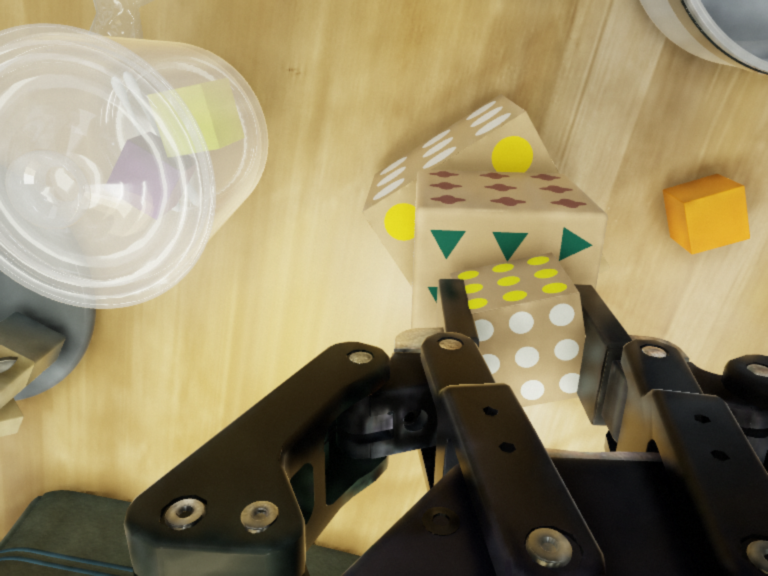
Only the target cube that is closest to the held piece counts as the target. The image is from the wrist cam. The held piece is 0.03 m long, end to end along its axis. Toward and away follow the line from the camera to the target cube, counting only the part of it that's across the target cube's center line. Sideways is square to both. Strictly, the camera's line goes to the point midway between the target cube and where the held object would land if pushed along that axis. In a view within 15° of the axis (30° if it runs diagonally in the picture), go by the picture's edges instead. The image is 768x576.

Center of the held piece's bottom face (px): (508, 307)
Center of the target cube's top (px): (503, 298)
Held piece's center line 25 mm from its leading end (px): (523, 348)
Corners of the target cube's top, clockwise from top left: (416, 207), (610, 214), (581, 380), (410, 372)
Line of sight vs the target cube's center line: 25.0°
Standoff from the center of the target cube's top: 2 mm
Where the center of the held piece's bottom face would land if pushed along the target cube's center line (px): (507, 305)

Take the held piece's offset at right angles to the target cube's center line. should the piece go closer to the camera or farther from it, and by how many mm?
closer to the camera, 2 mm

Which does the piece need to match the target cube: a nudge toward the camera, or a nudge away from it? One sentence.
It needs a nudge toward the camera.

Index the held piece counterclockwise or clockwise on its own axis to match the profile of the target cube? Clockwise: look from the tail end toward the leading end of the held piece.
Clockwise

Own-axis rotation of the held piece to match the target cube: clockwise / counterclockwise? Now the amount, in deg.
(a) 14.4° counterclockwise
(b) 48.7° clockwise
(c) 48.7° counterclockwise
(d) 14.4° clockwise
d

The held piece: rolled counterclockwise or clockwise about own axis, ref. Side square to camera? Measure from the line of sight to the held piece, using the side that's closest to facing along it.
Clockwise

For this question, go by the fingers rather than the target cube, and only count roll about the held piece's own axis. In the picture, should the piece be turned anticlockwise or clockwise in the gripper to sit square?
clockwise

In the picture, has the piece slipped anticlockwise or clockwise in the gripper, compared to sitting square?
anticlockwise

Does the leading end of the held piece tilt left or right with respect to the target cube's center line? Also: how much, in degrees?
Left, 1.1°
